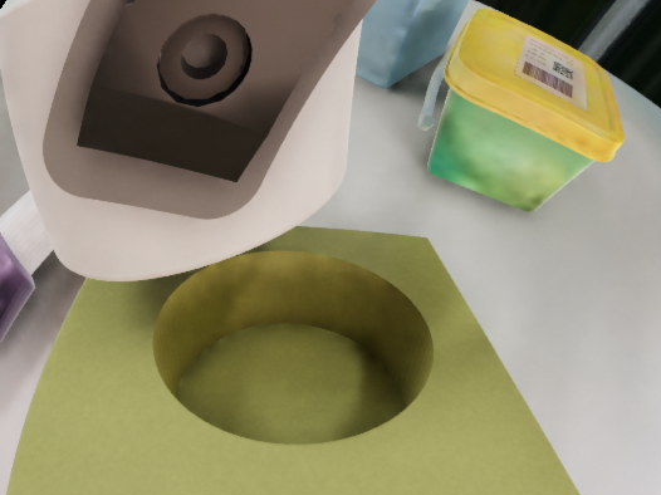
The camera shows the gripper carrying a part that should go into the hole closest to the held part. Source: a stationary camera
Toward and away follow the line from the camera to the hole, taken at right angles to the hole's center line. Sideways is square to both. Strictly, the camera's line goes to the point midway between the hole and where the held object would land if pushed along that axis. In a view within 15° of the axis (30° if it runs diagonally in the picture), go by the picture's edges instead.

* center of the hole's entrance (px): (295, 322)
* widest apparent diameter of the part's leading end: 301 px
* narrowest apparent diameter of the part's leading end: 137 px
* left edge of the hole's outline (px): (154, 328)
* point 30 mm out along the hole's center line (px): (317, 167)
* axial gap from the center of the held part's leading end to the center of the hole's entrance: 23.0 mm
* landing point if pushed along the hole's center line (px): (196, 290)
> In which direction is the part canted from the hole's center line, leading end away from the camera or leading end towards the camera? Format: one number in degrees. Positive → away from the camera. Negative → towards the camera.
7
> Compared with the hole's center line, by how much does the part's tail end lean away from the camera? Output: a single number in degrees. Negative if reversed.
-7
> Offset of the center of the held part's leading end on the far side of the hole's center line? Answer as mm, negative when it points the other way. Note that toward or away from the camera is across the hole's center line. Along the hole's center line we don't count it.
11.3
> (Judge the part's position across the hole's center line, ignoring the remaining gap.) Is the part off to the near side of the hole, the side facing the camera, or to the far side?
far
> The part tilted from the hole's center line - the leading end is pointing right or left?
right
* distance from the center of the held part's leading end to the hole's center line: 23.0 mm
